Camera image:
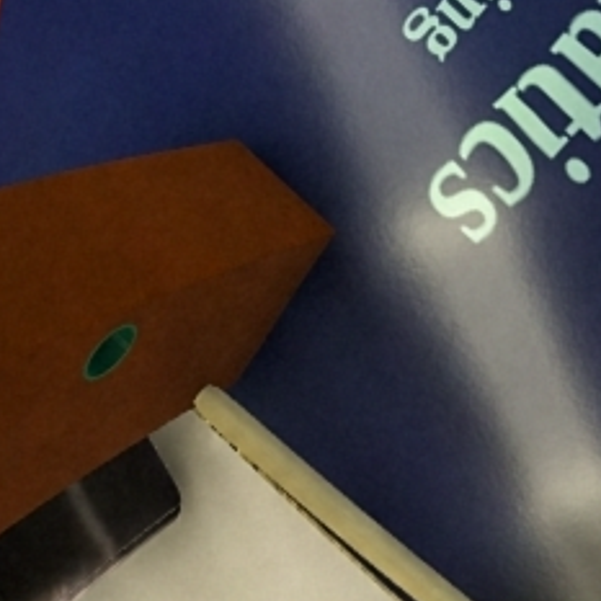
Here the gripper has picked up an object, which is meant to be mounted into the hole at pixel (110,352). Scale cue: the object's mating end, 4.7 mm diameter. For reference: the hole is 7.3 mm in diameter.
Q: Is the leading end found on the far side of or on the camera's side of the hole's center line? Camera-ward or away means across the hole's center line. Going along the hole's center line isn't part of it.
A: far side

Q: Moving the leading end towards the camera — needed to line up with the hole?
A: yes

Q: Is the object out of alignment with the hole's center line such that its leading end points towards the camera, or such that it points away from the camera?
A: towards

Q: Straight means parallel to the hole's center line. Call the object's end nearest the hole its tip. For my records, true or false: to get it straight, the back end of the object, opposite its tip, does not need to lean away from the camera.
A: True

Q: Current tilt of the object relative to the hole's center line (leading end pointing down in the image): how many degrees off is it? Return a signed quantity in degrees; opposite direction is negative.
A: +3

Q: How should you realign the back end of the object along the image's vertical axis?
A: Tilt it down

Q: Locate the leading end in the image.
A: [202, 394]

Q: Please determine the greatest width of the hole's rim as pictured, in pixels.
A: 63 px

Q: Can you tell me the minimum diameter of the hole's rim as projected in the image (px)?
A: 24 px

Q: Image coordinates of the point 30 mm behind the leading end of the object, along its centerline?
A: [362, 533]

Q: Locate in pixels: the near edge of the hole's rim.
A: [101, 344]

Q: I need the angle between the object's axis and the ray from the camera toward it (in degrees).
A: 77°

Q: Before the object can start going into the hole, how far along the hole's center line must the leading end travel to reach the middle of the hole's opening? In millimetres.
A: 6.2 mm

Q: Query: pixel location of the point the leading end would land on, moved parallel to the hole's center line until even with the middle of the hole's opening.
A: [173, 364]
